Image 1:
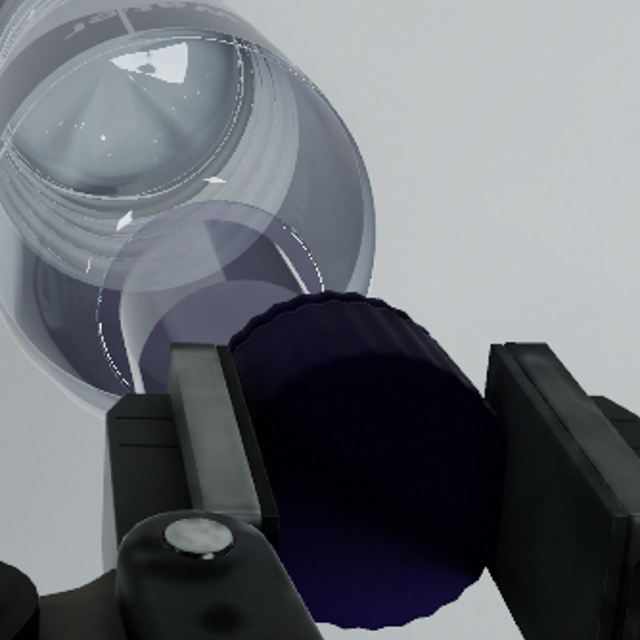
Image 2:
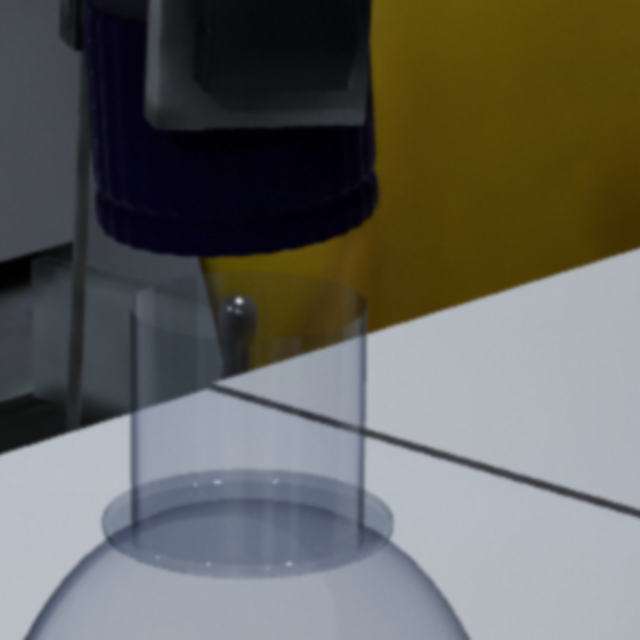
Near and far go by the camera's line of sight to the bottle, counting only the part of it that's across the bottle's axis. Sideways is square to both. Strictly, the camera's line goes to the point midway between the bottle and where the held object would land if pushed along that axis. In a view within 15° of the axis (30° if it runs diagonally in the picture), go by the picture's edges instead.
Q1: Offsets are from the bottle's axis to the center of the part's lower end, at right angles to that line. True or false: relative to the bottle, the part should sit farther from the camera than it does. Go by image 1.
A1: False
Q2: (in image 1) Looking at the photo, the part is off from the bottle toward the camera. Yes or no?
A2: No
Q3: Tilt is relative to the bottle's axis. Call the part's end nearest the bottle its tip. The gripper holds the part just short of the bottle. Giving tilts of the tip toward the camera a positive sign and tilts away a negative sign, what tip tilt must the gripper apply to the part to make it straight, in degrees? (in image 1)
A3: +4°
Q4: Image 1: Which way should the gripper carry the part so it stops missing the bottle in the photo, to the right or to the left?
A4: It should carry it to the left.
